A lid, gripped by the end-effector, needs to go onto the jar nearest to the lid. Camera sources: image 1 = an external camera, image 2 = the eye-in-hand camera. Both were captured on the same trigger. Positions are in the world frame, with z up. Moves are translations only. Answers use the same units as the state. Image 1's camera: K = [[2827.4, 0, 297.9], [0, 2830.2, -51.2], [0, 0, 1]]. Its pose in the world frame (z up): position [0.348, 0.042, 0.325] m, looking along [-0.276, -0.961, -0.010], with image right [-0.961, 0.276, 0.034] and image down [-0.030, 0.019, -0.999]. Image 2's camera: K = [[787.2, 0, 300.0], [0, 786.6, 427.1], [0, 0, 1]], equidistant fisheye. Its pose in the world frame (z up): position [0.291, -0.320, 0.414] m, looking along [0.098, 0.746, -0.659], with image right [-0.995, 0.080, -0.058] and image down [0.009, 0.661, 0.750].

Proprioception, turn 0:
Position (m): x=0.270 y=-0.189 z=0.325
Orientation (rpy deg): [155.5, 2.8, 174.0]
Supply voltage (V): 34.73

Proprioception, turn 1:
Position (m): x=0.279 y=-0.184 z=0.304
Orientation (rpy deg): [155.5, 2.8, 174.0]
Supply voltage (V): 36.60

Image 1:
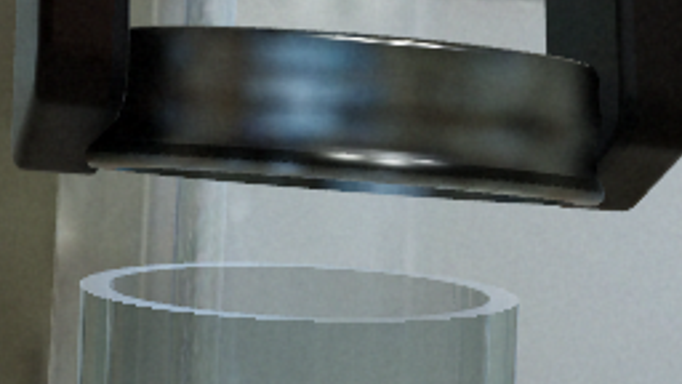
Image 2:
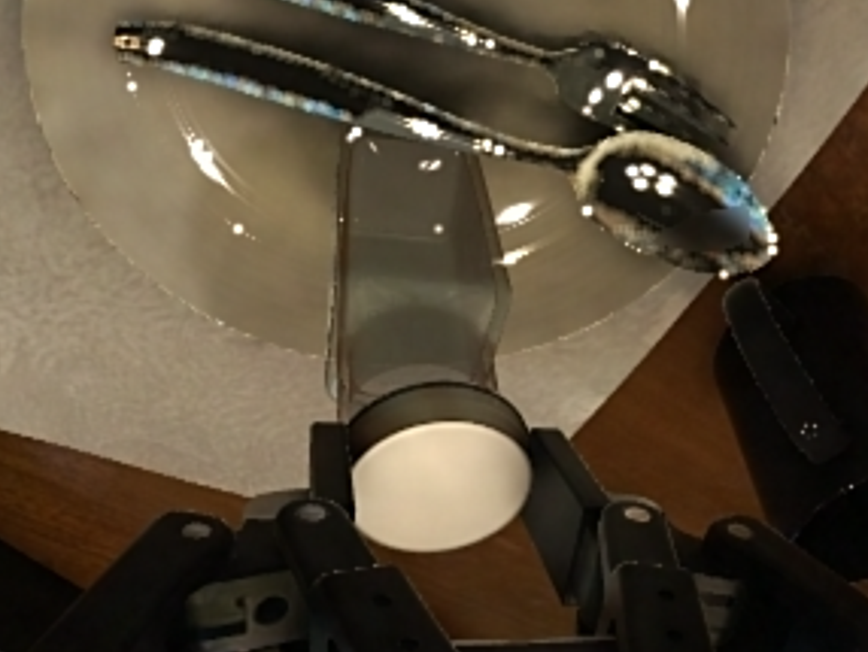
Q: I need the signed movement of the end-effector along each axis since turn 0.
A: x=0.009 y=0.005 z=-0.021
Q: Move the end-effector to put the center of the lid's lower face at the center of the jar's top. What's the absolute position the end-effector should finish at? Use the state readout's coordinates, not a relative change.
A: x=0.282 y=-0.187 z=0.295
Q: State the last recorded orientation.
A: [155.5, 2.8, 174.0]
